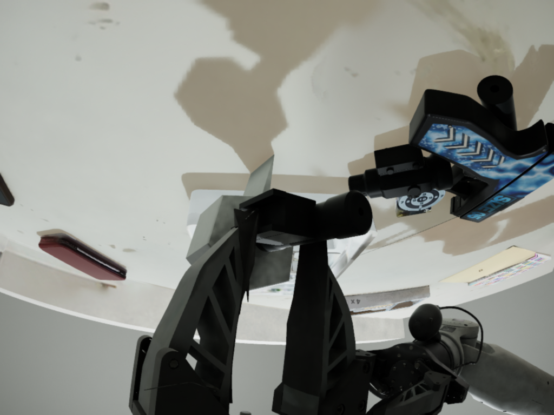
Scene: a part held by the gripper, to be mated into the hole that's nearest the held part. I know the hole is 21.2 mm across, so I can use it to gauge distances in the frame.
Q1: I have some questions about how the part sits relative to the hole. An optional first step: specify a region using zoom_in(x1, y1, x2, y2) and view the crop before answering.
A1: zoom_in(200, 130, 370, 300)
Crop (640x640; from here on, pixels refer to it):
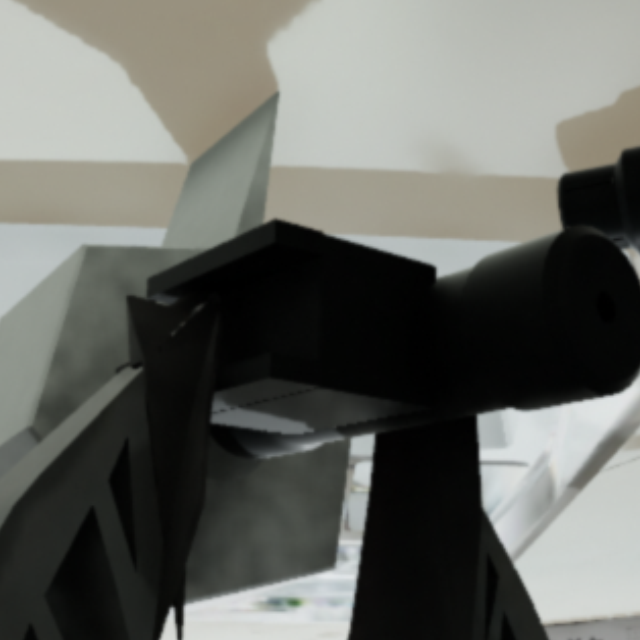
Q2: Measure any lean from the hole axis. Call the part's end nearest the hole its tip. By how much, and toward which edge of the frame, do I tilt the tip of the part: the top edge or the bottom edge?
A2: 8° toward the bottom edge
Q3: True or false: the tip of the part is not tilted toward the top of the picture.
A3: False
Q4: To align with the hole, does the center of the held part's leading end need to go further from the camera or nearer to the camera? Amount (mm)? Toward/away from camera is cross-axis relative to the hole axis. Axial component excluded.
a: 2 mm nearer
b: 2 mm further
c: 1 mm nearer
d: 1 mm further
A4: a
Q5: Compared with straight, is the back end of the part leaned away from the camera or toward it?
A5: Toward the camera
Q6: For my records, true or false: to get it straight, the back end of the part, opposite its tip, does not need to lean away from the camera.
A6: False
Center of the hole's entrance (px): [213, 410]
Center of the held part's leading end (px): [245, 399]
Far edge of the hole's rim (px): [260, 385]
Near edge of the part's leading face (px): [199, 423]
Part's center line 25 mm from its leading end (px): [356, 371]
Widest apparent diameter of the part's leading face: 121 px
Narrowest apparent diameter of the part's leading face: 99 px
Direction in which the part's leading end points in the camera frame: [-0.59, 0.22, 0.78]
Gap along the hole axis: 4 mm
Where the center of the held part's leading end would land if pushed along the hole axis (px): [227, 409]
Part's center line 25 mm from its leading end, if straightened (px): [362, 335]
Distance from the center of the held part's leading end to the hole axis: 3 mm
